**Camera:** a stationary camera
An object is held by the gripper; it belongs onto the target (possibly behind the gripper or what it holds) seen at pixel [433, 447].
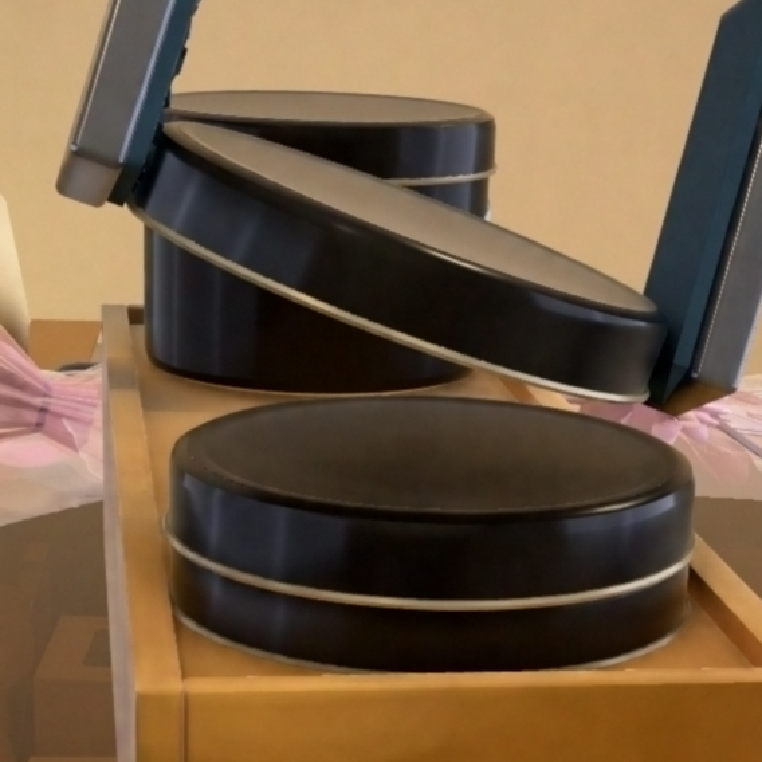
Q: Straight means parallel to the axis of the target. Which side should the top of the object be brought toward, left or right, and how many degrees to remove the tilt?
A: Left, 18.5°
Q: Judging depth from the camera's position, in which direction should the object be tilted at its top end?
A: Toward the camera's position
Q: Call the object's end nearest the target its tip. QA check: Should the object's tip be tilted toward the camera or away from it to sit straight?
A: The tip should be tilted 2.3° away from the camera.
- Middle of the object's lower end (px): [390, 297]
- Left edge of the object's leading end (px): [126, 198]
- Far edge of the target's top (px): [432, 392]
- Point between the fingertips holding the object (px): [398, 288]
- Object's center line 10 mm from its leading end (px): [418, 219]
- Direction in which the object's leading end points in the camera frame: [-0.35, 0.90, 0.26]
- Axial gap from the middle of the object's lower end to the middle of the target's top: 18.8 mm
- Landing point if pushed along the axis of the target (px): [385, 448]
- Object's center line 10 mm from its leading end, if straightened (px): [392, 214]
